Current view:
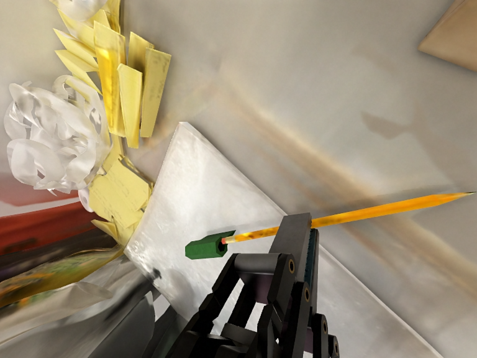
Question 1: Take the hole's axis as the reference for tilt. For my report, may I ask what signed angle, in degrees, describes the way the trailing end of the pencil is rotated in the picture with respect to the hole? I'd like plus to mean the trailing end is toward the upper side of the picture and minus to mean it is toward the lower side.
+2°

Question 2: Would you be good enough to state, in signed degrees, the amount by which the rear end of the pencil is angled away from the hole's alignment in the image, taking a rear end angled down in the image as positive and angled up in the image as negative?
-2°

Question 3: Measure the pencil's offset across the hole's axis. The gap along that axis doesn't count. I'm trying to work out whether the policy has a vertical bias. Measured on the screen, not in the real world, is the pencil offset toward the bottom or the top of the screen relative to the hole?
Top

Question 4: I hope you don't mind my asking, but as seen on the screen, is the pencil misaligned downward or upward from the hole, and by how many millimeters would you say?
Upward, 5 mm

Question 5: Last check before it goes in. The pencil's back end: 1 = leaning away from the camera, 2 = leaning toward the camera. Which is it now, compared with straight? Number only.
1

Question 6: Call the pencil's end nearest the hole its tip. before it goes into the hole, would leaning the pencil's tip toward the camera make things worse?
yes
